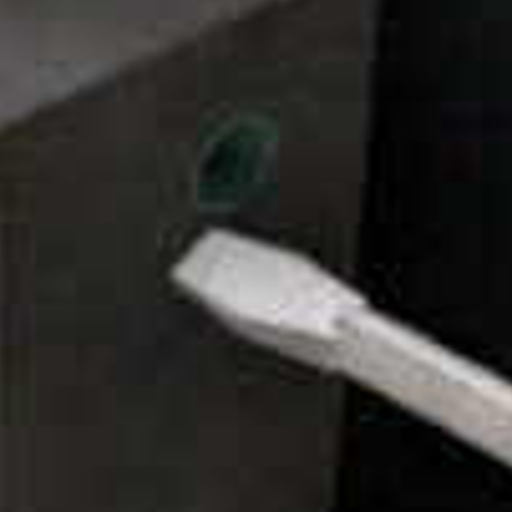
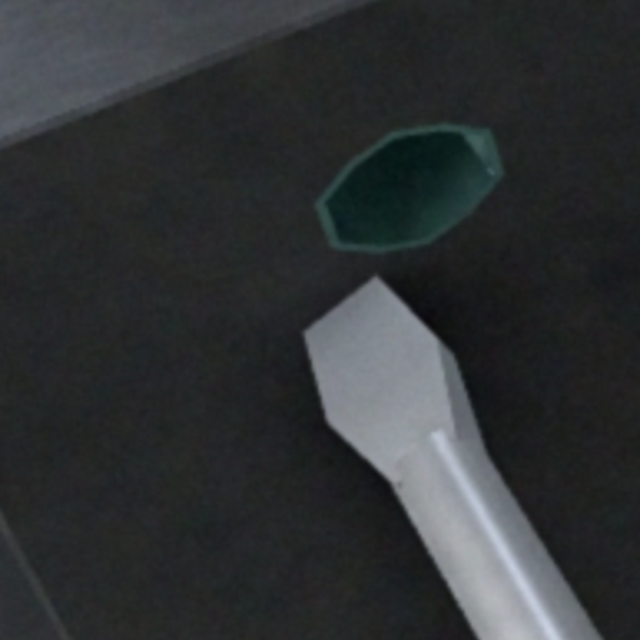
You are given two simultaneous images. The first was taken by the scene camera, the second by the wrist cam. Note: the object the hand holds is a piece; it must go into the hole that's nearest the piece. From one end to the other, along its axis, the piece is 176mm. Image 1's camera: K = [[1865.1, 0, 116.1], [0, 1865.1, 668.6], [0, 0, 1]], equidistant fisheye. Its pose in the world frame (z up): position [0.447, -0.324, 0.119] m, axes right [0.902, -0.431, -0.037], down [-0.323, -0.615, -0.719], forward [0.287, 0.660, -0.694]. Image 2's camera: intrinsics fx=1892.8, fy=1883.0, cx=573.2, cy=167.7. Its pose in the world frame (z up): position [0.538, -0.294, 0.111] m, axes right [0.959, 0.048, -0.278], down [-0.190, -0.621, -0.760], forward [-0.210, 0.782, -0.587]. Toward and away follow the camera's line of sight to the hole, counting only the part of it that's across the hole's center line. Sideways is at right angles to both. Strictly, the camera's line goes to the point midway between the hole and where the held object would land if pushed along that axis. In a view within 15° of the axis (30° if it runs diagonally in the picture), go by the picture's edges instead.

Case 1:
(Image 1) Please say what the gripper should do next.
Swing the piece's tail end 7° toward the top of the picture and 7° to the near side, pivoting on its leading end. Move the piece 0.008 m toward the top of the picture and 0.002 m to the far side. Then push it straight in.
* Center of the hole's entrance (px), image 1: (233, 164)
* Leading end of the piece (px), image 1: (192, 254)
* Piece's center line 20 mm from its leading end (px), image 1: (419, 374)
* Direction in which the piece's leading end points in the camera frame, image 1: [-0.80, -0.50, 0.32]
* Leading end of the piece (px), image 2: (343, 307)
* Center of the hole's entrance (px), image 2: (411, 189)
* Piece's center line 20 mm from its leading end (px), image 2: (493, 560)
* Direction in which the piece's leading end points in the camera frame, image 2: [-0.45, -0.58, 0.68]
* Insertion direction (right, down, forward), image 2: [-0.39, -0.47, 0.79]
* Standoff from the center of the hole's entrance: 0.001 m
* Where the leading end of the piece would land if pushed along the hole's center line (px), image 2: (340, 302)
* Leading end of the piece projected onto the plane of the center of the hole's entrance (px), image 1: (186, 252)
